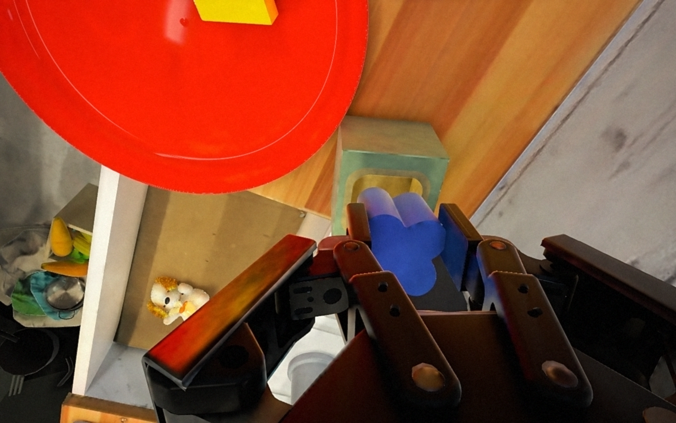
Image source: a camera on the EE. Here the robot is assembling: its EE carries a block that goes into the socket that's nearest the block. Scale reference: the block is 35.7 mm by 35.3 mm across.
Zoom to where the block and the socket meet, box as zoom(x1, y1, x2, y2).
zoom(310, 150, 480, 320)
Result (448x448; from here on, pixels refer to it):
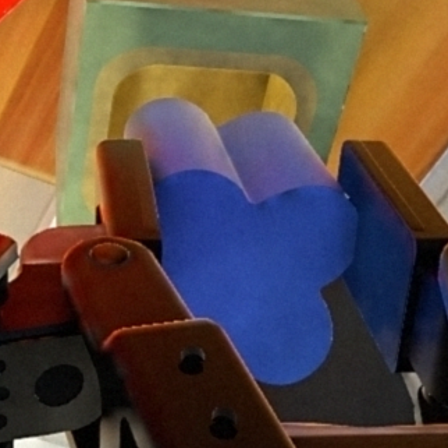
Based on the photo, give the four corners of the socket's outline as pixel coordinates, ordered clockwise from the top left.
(117, 60), (305, 75), (266, 226), (96, 214)
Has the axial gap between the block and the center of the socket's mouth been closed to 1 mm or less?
no
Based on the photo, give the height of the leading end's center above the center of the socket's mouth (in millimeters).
11.6
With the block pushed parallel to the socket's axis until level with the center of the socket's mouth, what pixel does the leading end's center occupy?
(197, 157)
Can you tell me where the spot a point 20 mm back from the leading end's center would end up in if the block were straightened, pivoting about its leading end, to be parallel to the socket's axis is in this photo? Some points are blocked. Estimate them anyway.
(217, 255)
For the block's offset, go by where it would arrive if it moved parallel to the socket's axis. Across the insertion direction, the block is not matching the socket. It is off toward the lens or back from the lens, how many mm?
Back from the lens, 2.3 mm.
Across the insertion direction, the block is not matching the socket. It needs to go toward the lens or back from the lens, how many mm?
Toward the lens, 2.3 mm.
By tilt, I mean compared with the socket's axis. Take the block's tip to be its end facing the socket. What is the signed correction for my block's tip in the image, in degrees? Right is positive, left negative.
3°
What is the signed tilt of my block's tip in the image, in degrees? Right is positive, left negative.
-3°
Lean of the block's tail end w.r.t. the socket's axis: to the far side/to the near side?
near side
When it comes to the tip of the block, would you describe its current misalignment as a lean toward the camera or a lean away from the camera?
Away
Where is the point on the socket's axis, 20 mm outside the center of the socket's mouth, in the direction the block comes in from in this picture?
(208, 207)
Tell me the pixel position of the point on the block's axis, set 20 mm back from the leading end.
(219, 231)
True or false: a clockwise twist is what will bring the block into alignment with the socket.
False
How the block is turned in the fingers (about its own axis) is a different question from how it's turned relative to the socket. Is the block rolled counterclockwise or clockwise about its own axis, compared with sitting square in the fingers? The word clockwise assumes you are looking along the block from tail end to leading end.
clockwise
